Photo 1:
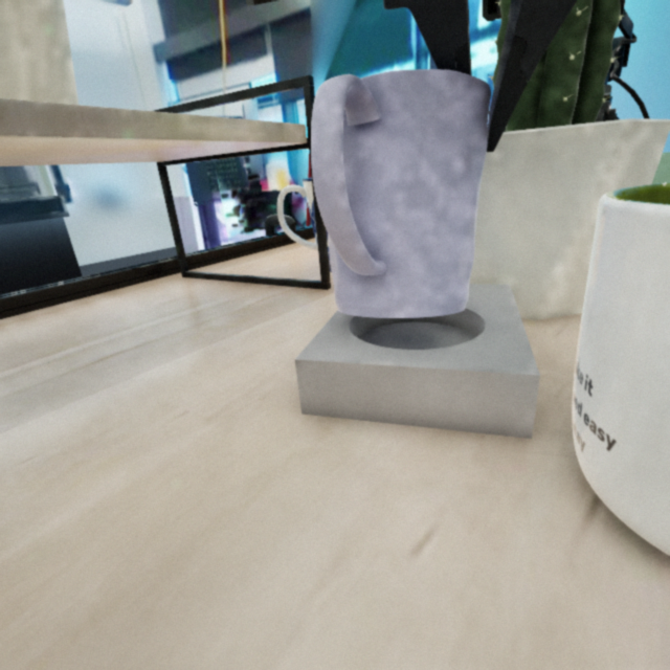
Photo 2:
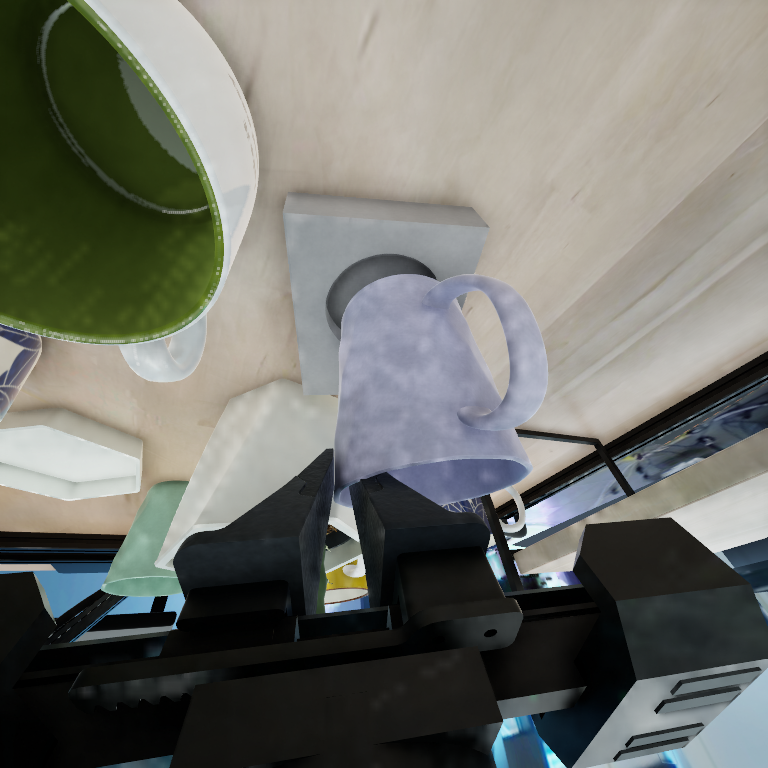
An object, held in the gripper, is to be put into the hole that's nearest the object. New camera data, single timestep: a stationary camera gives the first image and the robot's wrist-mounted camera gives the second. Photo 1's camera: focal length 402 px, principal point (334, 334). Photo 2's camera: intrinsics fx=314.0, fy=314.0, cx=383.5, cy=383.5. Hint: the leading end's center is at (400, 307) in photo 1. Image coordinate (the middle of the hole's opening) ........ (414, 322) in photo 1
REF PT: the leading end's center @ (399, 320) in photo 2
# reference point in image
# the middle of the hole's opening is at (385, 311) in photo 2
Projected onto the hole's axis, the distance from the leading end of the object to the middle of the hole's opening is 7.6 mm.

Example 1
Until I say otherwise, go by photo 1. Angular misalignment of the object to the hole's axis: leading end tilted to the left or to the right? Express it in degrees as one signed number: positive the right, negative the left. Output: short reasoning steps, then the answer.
Leading end at (400, 307)
50 mm back along its center line: (399, 212)
If it were straight, that would be at (398, 212)
The difference has a component of 1.2 px to the right
At about 1.99 px/mm, that's 1.2 / 1.99 = 0.6 mm
Its rear end leans asin(0.6 / 50) = 1° that way, so its leading end points to the left
Answer: -1
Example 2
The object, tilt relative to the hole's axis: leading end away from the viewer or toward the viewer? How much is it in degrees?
11° toward
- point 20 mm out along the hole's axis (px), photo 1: (414, 286)
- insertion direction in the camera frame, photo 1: [0.08, 0.92, 0.38]
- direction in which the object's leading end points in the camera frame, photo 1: [0.03, 0.98, 0.20]
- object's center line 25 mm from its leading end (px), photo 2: (405, 353)
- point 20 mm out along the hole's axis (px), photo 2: (389, 331)
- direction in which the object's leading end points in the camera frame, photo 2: [-0.11, -0.85, 0.52]
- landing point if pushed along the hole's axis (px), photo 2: (397, 312)
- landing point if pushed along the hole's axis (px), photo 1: (400, 321)
